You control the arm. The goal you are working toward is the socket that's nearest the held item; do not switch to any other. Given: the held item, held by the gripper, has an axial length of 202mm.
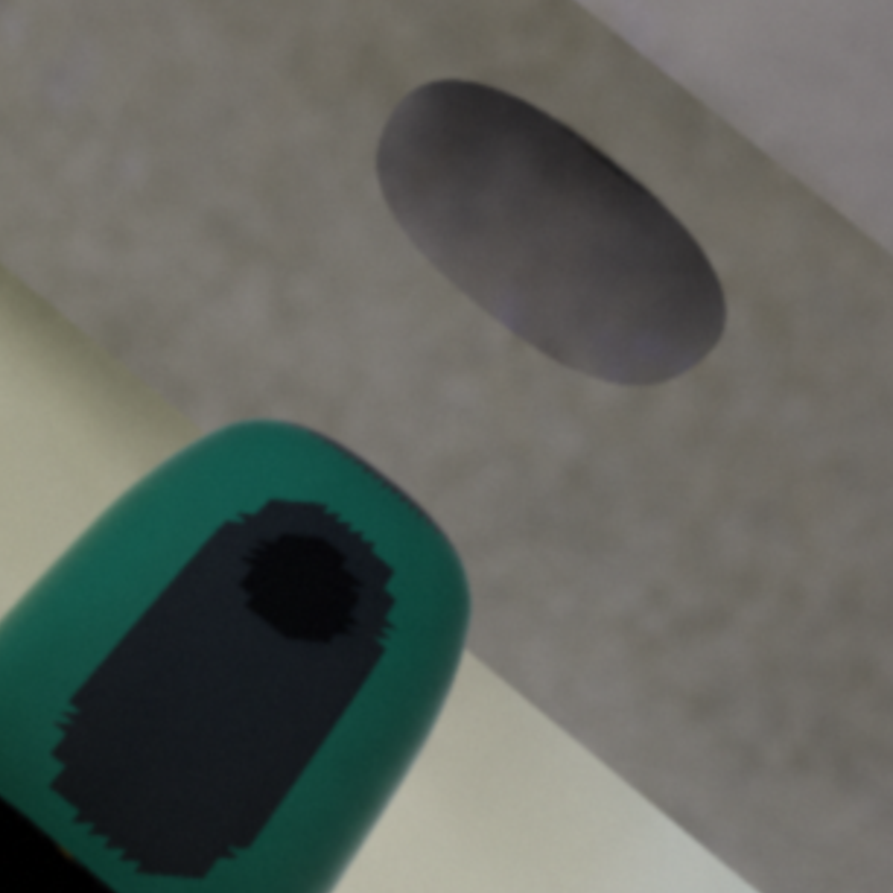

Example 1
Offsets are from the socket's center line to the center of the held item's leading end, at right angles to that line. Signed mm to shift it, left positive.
1.9 mm

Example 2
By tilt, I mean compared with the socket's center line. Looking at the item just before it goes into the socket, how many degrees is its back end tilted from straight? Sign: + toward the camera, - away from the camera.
+2°

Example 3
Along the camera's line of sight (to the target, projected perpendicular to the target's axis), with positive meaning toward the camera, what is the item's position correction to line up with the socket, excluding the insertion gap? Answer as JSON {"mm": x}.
{"mm": -2.4}

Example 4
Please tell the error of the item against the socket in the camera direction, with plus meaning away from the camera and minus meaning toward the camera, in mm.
-2.4 mm
